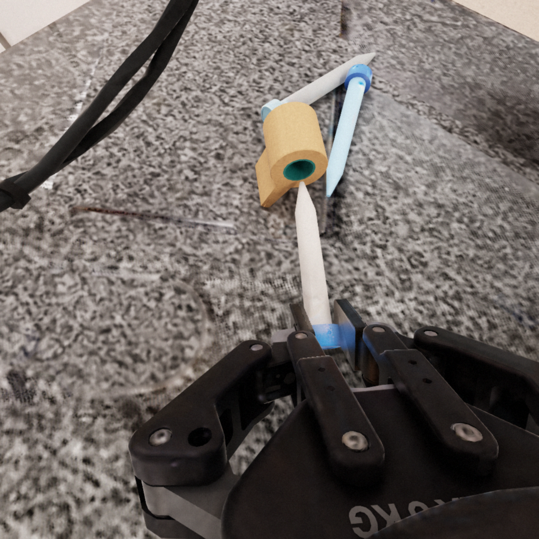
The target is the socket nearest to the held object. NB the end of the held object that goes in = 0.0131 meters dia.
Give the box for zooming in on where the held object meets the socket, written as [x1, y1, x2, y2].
[230, 130, 360, 260]
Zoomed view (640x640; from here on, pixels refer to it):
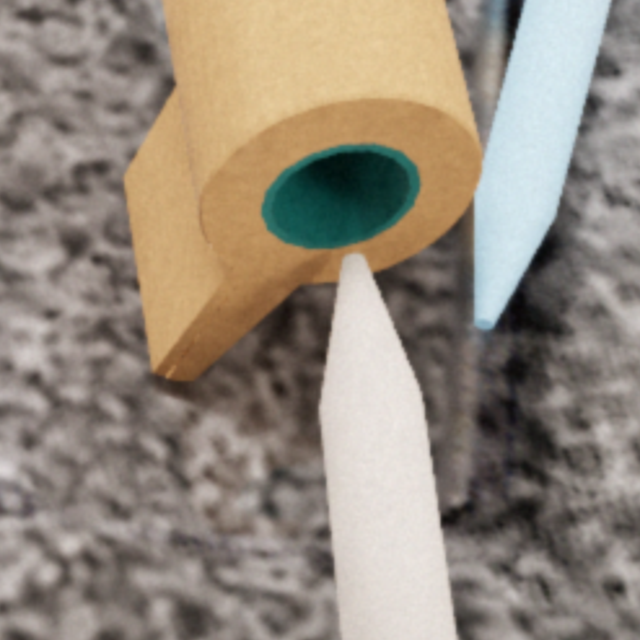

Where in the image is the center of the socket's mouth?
[340, 198]

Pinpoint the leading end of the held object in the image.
[353, 259]

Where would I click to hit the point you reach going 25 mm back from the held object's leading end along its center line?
[373, 424]

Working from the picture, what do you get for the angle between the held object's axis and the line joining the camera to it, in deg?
55

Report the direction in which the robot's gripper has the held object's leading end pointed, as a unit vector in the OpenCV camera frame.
[-0.06, -0.94, 0.34]

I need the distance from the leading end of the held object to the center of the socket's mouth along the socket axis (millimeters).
4

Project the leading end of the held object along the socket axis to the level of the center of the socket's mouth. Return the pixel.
[348, 237]

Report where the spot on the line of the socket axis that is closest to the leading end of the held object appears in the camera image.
[345, 222]

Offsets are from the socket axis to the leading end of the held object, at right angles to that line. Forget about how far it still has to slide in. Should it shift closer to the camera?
Yes

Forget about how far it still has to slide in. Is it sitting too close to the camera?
No

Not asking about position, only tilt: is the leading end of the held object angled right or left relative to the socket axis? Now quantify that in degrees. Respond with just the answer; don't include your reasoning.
4° right

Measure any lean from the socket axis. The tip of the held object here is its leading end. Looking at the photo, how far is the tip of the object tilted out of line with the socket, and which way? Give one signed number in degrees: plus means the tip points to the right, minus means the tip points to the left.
4°

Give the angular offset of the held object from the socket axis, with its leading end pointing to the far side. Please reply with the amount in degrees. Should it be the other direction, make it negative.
1

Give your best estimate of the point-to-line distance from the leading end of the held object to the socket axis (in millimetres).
8
